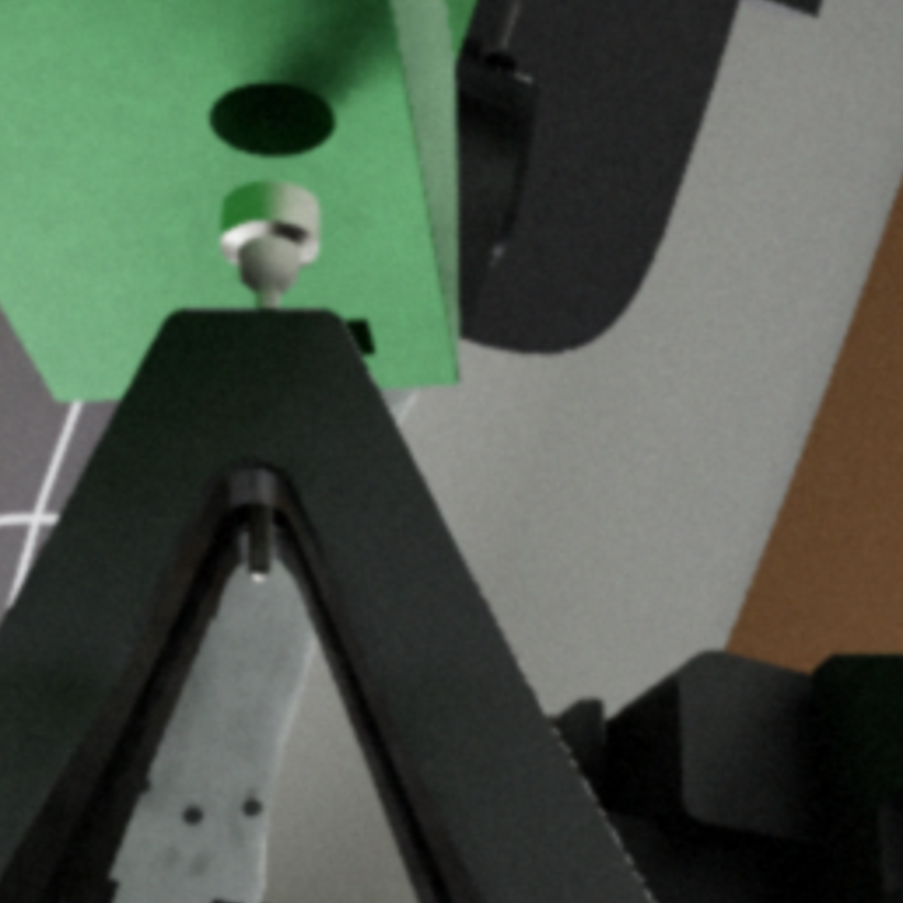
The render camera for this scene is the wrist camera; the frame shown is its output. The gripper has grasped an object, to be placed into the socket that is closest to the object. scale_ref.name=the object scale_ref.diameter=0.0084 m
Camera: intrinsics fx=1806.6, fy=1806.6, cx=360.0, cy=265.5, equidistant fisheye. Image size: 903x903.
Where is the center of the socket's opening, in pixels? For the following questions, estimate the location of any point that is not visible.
(272, 120)
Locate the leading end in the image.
(271, 208)
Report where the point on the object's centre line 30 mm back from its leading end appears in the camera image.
(260, 530)
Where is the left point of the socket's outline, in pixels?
(209, 117)
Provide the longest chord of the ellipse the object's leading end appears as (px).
97 px
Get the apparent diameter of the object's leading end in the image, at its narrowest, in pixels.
53 px
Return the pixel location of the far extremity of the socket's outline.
(270, 156)
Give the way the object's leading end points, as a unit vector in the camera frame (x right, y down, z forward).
[0.00, -0.85, 0.52]
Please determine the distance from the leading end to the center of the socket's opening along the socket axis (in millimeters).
8 mm
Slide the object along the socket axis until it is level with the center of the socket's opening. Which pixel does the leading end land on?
(275, 131)
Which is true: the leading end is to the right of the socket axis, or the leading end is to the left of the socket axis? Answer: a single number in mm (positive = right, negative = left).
0
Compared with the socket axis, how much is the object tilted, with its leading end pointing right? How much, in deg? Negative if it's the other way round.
-1
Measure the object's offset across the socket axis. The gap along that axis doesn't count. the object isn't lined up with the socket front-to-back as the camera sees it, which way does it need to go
forward, toward the camera
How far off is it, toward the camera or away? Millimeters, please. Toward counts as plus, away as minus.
-2 mm
